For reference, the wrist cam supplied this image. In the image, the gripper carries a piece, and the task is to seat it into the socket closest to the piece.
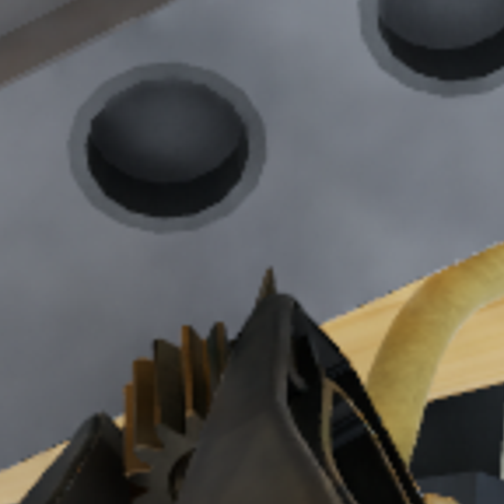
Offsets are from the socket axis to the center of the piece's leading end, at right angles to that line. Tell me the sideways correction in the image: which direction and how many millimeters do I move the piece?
Left, 3.7 mm
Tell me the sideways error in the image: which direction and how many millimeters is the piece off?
Right, 3.7 mm
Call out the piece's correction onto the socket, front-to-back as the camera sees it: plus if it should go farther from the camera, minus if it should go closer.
-6.5 mm
